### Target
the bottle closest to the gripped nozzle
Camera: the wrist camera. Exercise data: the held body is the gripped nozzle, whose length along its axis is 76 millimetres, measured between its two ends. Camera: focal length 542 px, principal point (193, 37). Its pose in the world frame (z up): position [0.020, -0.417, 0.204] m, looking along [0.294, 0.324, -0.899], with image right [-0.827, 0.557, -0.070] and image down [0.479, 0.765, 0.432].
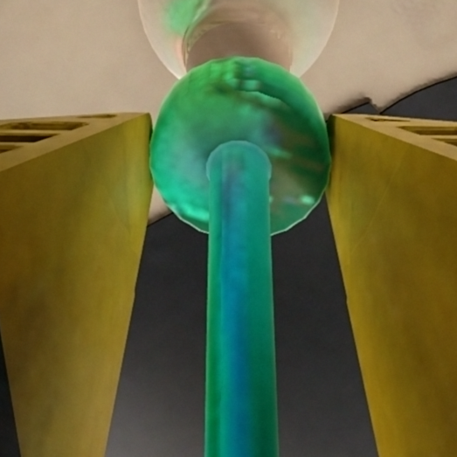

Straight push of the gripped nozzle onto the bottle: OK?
Not yet. Swing the gripped nozzle's tail end 8 deg away from the camera, pivoting on its leading end. Then guide it straight on.

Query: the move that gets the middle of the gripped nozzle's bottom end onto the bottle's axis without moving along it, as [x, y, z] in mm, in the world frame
[0.3, -0.1, 0.0]

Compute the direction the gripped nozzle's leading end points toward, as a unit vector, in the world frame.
[0.06, 0.12, -0.99]
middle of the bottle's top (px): (237, 69)
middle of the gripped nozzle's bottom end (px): (239, 133)
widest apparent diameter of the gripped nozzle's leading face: 168 px
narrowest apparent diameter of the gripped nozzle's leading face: 149 px
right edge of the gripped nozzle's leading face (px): (324, 134)
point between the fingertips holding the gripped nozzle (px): (238, 147)
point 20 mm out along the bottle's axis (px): (237, 118)
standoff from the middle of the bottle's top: 25.2 mm
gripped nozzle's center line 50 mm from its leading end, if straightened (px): (242, 405)
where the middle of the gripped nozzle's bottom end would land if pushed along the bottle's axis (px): (238, 69)
